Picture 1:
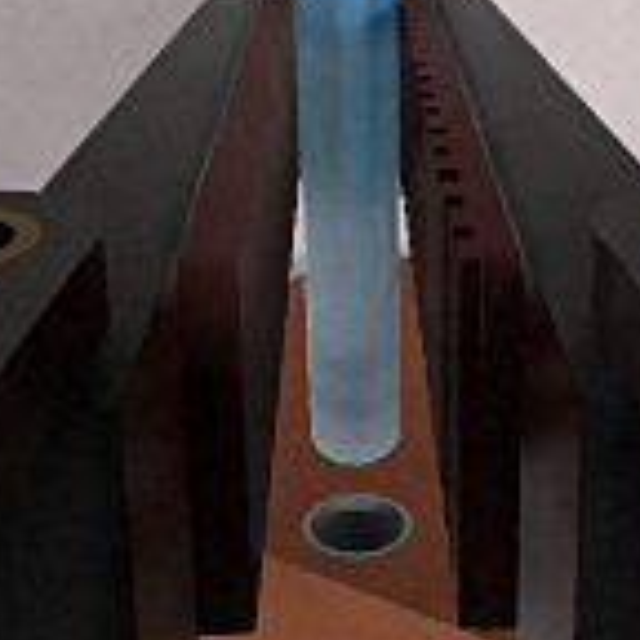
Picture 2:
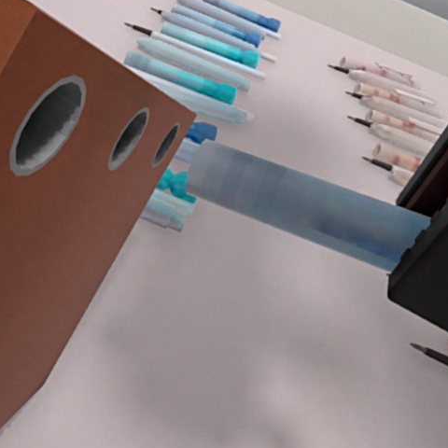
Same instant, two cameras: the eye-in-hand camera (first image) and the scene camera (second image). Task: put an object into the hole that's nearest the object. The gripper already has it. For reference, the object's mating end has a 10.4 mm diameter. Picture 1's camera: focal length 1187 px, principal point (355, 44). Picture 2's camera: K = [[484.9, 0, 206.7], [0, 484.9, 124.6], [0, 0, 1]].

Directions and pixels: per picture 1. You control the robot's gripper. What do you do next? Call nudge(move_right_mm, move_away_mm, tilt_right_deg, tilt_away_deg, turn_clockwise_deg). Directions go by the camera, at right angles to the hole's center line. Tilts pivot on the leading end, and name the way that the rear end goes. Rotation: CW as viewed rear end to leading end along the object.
nudge(0.0, 2.6, 0, 12, 0)
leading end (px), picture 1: (355, 432)
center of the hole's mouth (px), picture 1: (357, 524)
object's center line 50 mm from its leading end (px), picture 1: (347, 56)
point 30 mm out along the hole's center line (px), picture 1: (351, 300)
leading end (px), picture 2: (197, 166)
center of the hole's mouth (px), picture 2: (129, 138)
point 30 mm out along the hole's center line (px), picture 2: (269, 221)
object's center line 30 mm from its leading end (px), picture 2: (362, 227)
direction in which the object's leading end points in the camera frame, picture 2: [-0.91, -0.31, 0.26]
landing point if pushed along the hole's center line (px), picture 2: (133, 128)
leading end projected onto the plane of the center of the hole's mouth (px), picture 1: (358, 536)
